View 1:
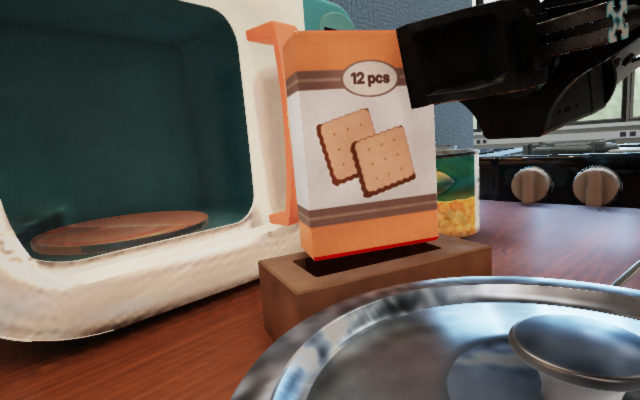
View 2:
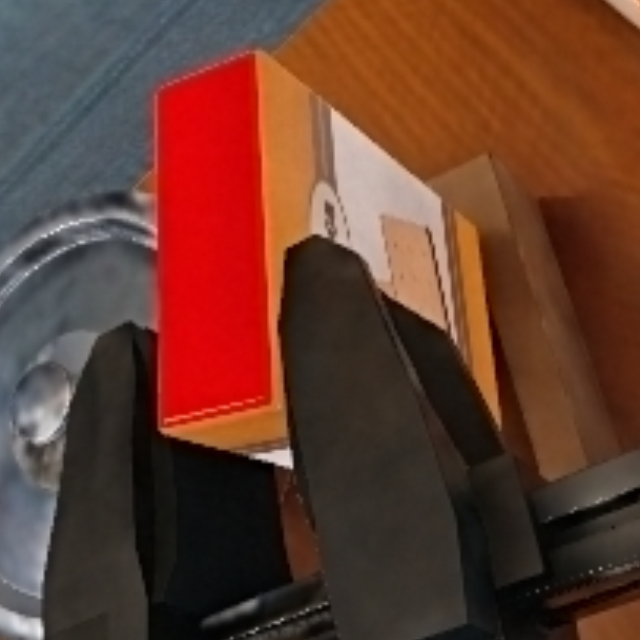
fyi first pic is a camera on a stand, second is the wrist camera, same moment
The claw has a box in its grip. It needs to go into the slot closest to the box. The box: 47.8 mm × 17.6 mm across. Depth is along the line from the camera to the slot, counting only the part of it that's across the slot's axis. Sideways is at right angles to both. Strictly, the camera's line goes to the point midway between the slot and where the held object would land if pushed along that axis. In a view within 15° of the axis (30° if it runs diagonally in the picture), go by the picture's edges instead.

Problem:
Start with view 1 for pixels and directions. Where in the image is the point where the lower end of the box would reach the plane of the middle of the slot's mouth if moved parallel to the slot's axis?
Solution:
(370, 252)
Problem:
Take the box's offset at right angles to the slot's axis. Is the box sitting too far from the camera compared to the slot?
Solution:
Yes
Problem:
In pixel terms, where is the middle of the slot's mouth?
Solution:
(368, 254)
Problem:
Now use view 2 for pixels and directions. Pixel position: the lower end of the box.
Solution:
(449, 361)
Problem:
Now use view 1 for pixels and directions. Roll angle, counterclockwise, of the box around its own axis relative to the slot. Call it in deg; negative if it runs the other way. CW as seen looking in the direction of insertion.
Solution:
-9
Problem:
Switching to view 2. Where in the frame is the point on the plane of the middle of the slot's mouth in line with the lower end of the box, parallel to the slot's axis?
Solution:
(455, 364)
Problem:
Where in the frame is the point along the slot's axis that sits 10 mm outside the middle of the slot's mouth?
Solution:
(424, 346)
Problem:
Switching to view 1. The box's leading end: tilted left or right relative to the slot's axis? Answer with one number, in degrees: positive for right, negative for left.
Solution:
+1
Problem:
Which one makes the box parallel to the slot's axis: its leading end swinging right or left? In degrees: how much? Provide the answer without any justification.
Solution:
1° left
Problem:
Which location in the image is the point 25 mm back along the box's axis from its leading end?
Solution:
(365, 177)
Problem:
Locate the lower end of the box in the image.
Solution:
(369, 245)
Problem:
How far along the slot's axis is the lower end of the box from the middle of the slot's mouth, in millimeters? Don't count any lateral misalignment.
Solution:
2.8 mm
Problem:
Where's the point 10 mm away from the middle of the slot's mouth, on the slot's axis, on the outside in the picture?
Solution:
(366, 227)
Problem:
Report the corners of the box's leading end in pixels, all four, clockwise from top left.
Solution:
(300, 249), (415, 231), (440, 240), (313, 262)
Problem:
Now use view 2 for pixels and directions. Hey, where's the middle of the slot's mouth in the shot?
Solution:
(447, 358)
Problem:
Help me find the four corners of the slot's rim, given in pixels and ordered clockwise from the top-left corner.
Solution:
(365, 256), (462, 213), (541, 475), (431, 513)
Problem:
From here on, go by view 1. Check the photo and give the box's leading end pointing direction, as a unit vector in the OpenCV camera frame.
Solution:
[0.08, 0.98, 0.16]
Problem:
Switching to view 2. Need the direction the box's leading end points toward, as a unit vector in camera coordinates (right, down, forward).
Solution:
[0.49, 0.27, 0.83]
